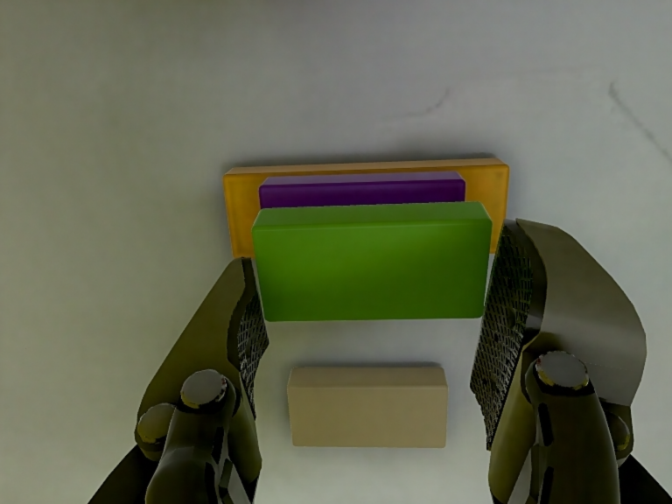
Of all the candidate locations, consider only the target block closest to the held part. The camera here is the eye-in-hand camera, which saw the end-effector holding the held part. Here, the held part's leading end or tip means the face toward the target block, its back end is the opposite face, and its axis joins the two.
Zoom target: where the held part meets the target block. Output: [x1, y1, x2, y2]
[180, 20, 570, 410]
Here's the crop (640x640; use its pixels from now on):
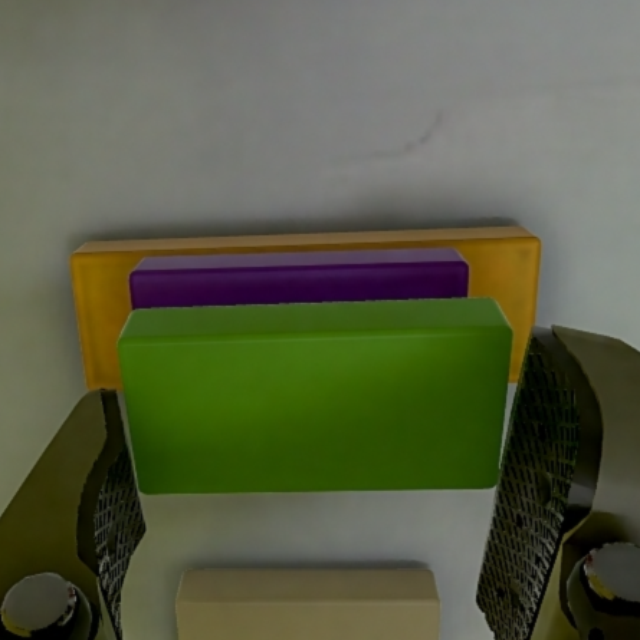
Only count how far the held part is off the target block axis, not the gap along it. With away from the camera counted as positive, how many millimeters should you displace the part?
-3.2 mm
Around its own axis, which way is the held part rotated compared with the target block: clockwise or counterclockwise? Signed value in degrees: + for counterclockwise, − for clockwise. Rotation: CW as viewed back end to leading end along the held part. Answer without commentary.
0
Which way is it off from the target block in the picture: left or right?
Right
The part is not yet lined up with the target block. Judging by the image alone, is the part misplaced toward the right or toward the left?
Toward the right
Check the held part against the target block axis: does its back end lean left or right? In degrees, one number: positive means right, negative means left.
1
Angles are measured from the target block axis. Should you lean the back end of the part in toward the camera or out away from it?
toward
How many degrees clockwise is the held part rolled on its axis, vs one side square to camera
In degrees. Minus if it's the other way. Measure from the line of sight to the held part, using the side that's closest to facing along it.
1
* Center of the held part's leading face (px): (312, 380)
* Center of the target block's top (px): (298, 346)
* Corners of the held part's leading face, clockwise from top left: (129, 306), (496, 294), (482, 448), (150, 455)
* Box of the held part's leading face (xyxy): [129, 294, 496, 455]
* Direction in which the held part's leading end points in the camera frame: [0.05, -0.47, 0.88]
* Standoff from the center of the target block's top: 8.2 mm
